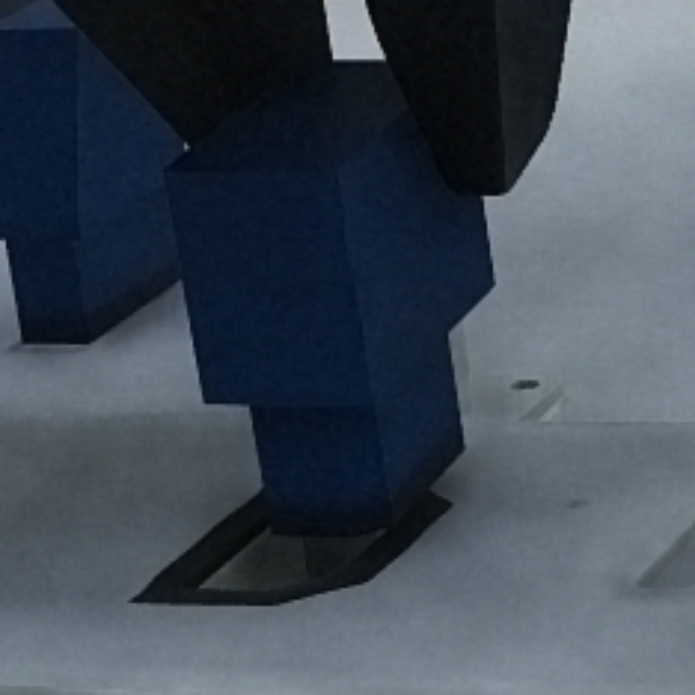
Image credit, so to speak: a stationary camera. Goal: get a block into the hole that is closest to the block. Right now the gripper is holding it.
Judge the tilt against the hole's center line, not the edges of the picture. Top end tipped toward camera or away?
toward
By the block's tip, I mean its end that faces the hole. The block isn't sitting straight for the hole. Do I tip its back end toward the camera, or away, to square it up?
Away
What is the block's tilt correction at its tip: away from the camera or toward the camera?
The tip needs 4° toward the camera.
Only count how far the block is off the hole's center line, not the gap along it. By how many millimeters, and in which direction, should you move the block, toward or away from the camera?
2.8 mm toward the camera
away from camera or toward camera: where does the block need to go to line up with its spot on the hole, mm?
toward camera, 2.8 mm
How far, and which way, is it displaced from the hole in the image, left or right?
5.1 mm right
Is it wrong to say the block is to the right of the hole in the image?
No
